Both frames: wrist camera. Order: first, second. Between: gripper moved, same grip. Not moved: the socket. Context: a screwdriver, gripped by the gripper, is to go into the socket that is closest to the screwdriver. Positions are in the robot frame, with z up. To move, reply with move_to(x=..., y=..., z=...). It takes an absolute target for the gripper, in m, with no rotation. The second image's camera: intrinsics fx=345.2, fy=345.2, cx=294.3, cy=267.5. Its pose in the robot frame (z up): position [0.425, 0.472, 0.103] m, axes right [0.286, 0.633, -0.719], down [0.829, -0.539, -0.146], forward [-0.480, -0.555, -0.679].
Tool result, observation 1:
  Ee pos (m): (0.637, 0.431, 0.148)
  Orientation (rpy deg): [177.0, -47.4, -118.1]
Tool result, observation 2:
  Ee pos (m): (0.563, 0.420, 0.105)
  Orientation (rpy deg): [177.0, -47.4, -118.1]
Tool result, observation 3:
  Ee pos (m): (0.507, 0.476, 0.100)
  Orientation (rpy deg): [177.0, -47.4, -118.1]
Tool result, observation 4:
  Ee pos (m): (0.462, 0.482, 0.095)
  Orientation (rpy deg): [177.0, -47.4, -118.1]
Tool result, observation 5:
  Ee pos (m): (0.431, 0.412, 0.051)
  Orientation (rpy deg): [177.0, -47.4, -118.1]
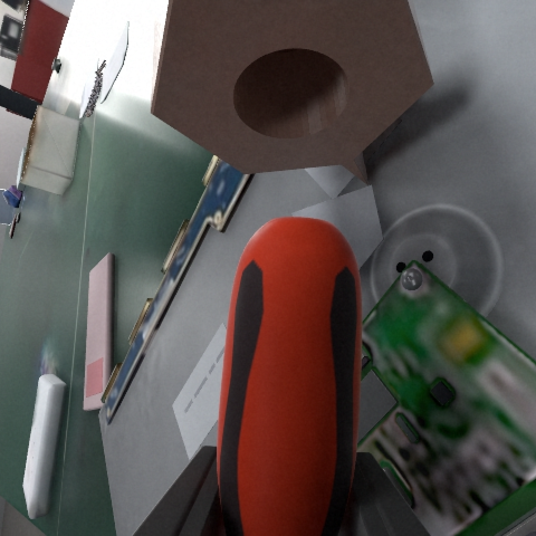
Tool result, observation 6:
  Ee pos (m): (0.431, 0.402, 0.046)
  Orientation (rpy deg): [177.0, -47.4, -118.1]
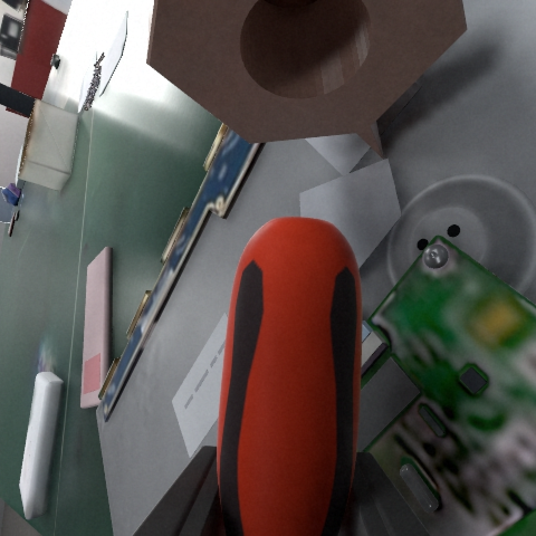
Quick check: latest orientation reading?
[177.0, -47.4, -118.1]
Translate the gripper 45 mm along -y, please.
move_to(x=0.431, y=0.357, z=0.046)
